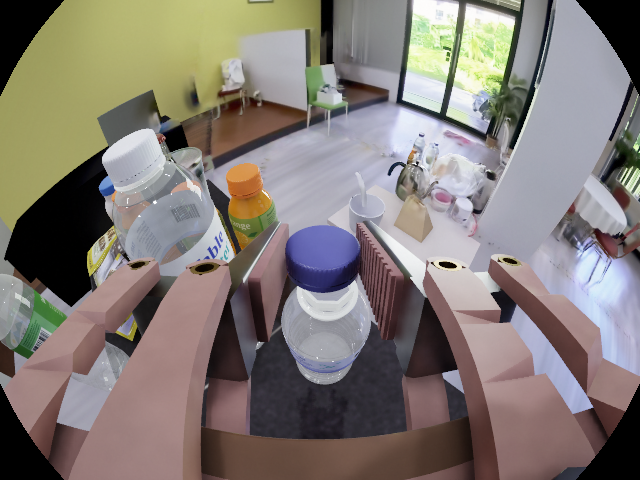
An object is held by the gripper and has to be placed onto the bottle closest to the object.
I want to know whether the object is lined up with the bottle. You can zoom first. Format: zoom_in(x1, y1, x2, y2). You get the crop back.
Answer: zoom_in(280, 220, 390, 330)
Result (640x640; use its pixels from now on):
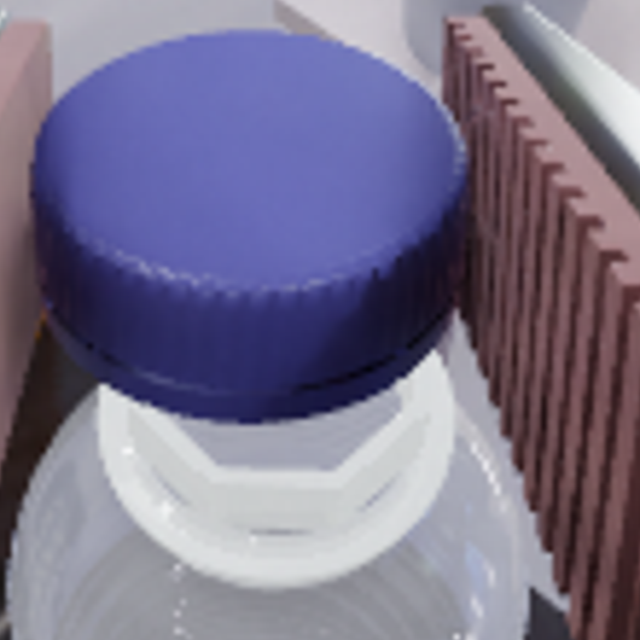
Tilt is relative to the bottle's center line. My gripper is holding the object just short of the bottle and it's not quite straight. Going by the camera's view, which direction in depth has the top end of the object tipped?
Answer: Away from the camera
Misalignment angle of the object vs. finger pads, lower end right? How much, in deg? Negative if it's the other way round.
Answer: +0.1
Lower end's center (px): [249, 267]
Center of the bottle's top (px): [279, 351]
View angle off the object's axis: 48.4°
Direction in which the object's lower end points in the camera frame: [0.01, 0.81, 0.58]
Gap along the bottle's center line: 11.7 mm
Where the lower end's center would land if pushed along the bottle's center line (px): [248, 349]
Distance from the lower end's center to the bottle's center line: 2.5 mm
